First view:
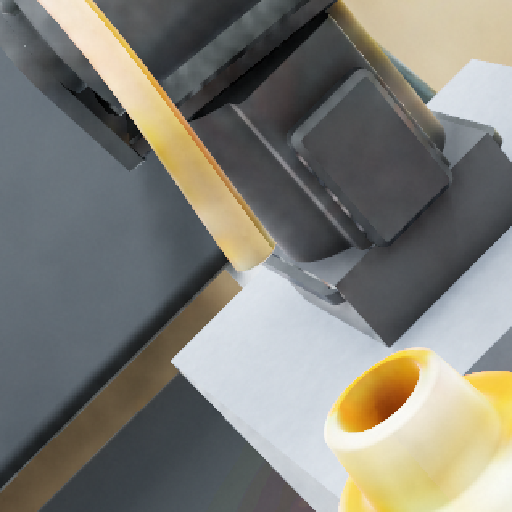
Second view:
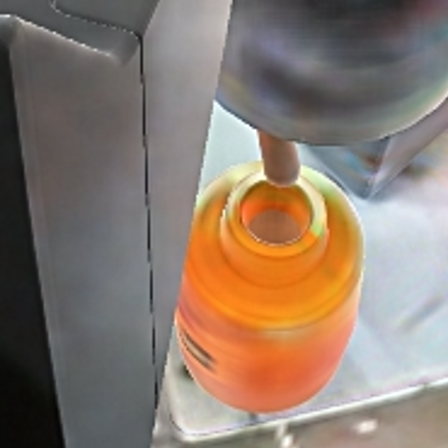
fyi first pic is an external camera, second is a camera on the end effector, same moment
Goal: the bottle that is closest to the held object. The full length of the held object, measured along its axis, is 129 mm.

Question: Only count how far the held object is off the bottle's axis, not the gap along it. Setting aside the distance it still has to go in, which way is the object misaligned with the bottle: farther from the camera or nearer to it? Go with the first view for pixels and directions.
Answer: Farther

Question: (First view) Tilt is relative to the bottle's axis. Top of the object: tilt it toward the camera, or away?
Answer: Toward
